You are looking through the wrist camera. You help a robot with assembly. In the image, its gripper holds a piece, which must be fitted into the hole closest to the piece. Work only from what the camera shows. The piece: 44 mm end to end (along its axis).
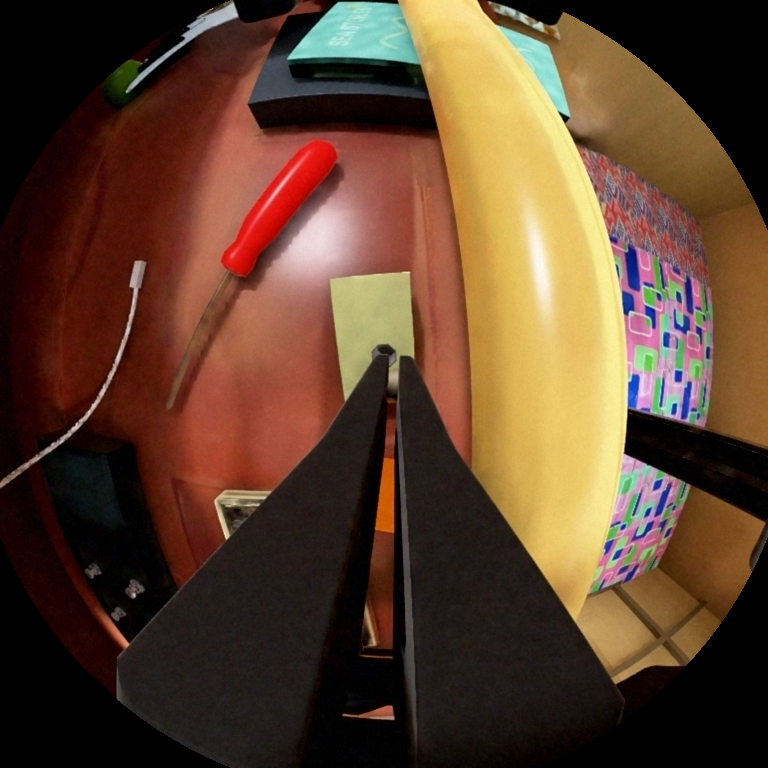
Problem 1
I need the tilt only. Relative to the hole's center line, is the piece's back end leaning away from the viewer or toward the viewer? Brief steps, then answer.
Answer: Leading end at (394, 378)
30 mm back along its center line: (392, 388)
If it were straight, that would be at (388, 420)
The difference has a component of 29.6 px toward the viewer
At about 3.37 px/mm, that's 29.6 / 3.37 = 8.8 mm
Its back end leans asin(8.8 / 30) = 17° that way, so its leading end points away from the viewer
Answer: toward

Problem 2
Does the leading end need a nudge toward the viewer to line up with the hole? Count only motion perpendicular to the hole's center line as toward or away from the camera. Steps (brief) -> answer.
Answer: Leading end at (394, 378), hole at (384, 356)
Gap along the axis ≈ 19.0 mm
Pushed straight in, it lands at (397, 361)
Its miss has a component of 2.9 px away from the viewer
Scale that way ≈ 2.23 px/mm
Offset = 2.9 / 2.23 = 1.3 mm
Answer: yes
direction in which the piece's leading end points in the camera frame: [0.05, -0.11, 0.99]
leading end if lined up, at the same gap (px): (379, 371)
